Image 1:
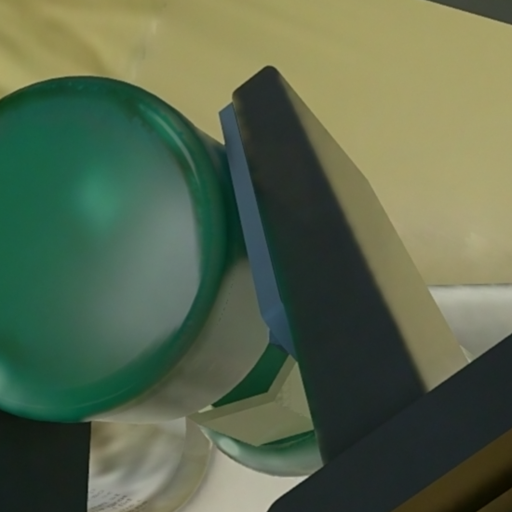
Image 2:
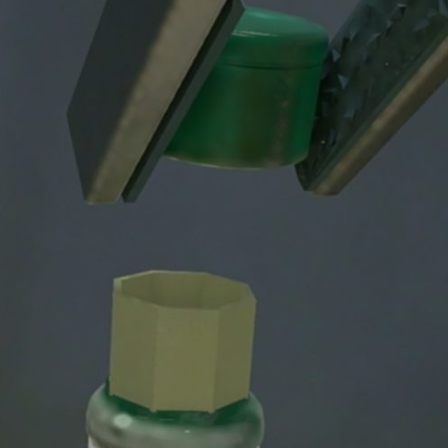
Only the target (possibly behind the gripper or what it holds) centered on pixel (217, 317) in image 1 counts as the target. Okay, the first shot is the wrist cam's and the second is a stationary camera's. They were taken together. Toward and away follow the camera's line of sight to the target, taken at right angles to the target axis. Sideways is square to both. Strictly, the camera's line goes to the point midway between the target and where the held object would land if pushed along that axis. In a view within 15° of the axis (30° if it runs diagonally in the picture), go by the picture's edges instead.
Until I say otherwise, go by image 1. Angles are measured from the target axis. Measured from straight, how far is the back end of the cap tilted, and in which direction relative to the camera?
7.9°, toward the camera

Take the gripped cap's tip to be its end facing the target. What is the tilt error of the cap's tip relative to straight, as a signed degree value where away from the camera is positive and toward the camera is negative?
+7.9°

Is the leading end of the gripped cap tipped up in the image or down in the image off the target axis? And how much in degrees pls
up, 4.1°

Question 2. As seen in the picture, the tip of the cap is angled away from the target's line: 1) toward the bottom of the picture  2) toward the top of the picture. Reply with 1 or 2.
2

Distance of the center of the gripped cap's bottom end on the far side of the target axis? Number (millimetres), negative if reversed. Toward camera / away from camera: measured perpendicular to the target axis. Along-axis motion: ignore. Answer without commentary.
-4.9

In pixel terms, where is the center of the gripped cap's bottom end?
(146, 272)

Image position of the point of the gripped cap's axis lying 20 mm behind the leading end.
(69, 245)

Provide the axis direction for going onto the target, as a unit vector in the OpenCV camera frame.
[0.43, 0.33, 0.84]

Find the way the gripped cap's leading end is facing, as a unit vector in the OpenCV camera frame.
[0.35, 0.21, 0.91]

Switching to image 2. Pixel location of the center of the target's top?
(183, 288)

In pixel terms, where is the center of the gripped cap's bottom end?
(215, 141)

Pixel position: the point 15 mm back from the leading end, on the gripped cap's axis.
(226, 60)

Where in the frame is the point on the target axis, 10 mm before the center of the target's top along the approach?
(186, 238)

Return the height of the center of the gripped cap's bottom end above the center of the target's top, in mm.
29.2 mm

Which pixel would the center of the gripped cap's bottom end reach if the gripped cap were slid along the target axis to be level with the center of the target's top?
(205, 293)

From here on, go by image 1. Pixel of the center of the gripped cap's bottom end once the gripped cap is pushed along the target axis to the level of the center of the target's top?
(248, 328)
